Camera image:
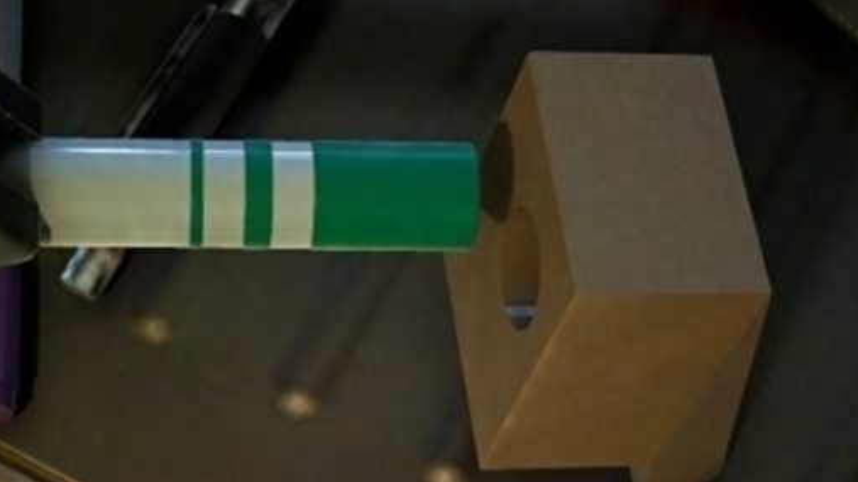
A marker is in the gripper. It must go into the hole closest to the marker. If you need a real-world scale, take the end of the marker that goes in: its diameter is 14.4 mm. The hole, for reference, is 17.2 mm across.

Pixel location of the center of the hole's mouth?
(520, 268)
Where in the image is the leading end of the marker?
(471, 197)
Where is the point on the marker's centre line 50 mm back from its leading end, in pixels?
(96, 192)
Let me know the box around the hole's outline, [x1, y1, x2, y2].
[501, 206, 540, 331]
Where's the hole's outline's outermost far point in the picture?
(501, 267)
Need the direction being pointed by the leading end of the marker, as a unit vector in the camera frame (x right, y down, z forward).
[0.99, 0.01, 0.11]
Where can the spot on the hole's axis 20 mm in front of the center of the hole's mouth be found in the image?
(378, 269)
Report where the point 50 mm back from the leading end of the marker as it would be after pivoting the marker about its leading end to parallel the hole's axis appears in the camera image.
(99, 194)
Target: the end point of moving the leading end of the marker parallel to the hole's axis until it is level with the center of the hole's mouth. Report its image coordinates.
(526, 197)
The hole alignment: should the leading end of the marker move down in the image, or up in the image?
Down
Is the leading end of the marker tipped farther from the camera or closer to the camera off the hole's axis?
Closer
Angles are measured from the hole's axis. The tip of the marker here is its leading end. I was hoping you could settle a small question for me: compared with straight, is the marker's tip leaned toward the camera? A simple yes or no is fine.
Yes
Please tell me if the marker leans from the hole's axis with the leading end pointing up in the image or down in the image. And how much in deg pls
0°
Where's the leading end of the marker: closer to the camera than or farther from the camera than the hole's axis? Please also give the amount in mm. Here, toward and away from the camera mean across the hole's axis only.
Closer, 2.7 mm
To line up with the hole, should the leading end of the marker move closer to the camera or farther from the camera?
Farther
